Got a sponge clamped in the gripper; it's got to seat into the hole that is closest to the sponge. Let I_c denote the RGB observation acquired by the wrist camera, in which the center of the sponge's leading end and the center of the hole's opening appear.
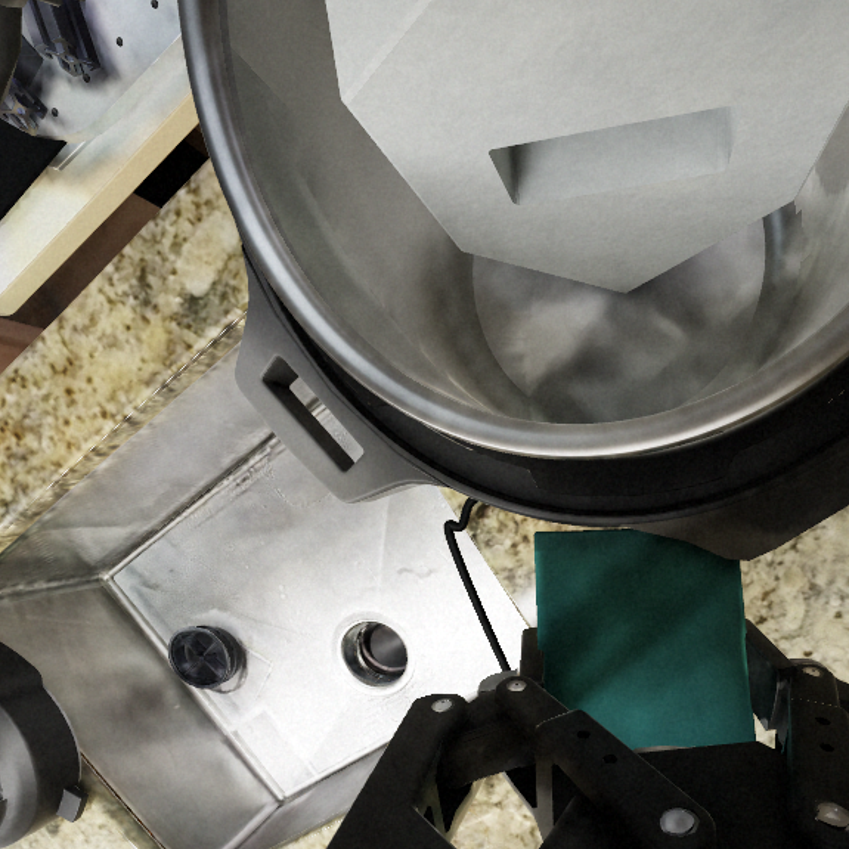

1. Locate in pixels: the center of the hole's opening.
(613,161)

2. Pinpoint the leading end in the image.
(630,533)

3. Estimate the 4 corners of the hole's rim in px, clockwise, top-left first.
(486,150), (745,101), (726,171), (513,207)

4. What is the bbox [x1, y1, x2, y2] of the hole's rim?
[486, 101, 745, 207]

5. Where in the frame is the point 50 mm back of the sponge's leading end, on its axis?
(639,674)

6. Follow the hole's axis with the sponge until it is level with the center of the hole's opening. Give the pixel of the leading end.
(614,162)

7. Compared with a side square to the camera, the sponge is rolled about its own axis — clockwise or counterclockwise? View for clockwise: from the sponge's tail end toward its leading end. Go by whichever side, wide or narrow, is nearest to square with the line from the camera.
clockwise

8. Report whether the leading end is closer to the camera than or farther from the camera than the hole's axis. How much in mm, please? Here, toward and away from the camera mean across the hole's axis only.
farther, 0.4 mm

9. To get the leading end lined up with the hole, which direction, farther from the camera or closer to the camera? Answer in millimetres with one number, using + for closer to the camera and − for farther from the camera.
0.4

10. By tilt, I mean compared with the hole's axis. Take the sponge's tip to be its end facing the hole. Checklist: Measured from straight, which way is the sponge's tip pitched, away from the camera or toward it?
The tip is pitched 17.8° away from the camera.

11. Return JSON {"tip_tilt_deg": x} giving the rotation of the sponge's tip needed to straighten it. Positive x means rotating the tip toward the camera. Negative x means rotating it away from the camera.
{"tip_tilt_deg": 17.8}

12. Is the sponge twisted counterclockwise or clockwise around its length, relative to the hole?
clockwise

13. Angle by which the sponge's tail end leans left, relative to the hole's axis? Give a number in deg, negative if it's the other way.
-1.1

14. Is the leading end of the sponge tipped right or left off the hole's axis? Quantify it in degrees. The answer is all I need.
left, 1.1°
